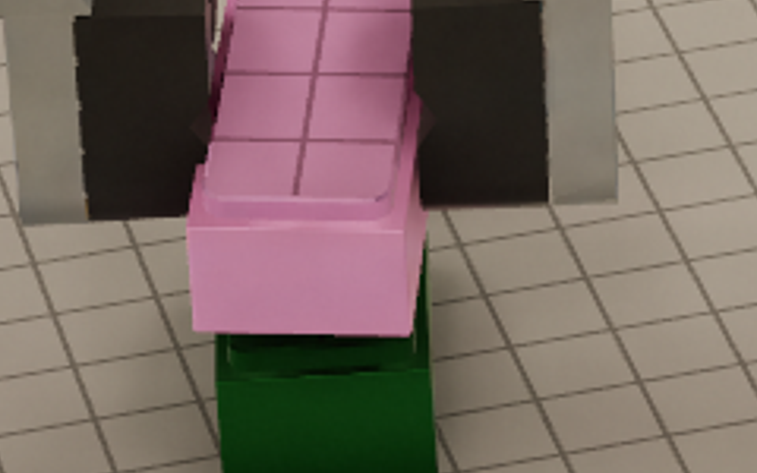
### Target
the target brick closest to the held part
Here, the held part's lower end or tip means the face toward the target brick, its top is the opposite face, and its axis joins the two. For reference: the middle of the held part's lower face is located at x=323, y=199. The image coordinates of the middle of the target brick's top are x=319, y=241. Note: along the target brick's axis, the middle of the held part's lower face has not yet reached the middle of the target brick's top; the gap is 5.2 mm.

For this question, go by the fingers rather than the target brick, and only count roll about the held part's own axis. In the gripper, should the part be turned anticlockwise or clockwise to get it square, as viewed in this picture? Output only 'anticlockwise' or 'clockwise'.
anticlockwise
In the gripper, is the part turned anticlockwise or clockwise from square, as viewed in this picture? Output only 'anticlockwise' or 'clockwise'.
clockwise
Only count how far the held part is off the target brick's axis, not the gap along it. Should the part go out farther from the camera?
Yes
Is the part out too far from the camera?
No
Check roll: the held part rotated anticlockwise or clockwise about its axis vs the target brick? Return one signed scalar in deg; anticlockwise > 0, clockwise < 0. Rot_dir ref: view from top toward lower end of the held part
-6
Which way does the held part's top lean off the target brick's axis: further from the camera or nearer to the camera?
Nearer
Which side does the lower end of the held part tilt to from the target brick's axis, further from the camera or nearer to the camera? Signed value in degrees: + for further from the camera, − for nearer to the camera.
7
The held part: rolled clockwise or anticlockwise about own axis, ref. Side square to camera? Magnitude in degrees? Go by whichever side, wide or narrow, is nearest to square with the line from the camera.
Clockwise, 8°
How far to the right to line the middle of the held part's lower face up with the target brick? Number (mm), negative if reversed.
-0.5
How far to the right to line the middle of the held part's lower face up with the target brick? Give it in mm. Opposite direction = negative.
-0.5
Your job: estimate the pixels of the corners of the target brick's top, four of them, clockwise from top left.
x=225, y=147, x=409, y=136, x=416, y=339, x=224, y=350
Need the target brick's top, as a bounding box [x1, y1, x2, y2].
[224, 136, 416, 350]
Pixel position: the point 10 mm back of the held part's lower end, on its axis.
x=315, y=91
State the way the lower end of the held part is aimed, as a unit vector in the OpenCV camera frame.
[0.01, 0.78, 0.63]
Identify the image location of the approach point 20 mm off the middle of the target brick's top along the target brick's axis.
x=301, y=6
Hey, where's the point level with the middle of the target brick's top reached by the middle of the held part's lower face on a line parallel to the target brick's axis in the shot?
x=327, y=260
